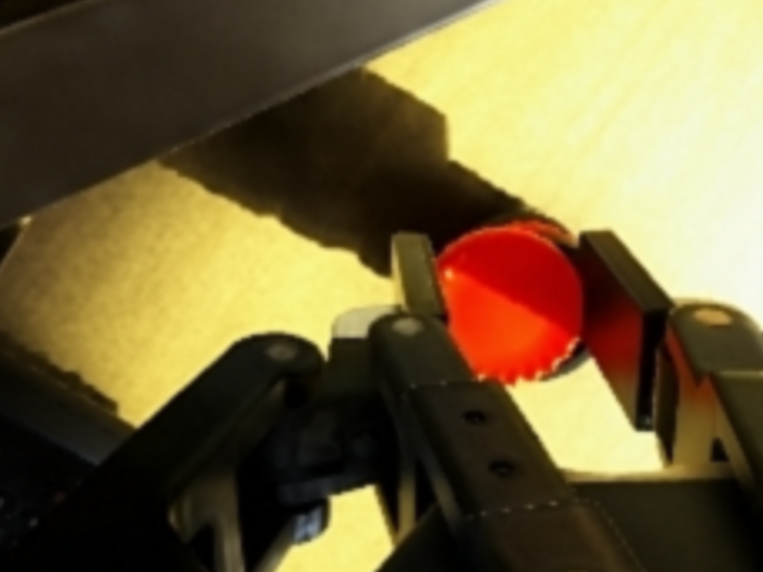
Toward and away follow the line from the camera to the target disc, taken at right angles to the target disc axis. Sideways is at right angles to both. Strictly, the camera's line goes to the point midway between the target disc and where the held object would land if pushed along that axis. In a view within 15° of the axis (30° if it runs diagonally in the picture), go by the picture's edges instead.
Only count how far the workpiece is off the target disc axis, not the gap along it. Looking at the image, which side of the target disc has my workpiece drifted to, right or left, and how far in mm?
Left, 5.7 mm
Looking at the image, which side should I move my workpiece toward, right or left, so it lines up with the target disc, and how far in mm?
Right, 5.7 mm
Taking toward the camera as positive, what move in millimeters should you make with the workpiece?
-8.0 mm
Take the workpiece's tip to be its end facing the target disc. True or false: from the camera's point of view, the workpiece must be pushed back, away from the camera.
True
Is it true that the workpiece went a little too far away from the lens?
No
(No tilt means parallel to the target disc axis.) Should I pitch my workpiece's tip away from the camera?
No.
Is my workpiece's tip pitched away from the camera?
Yes.
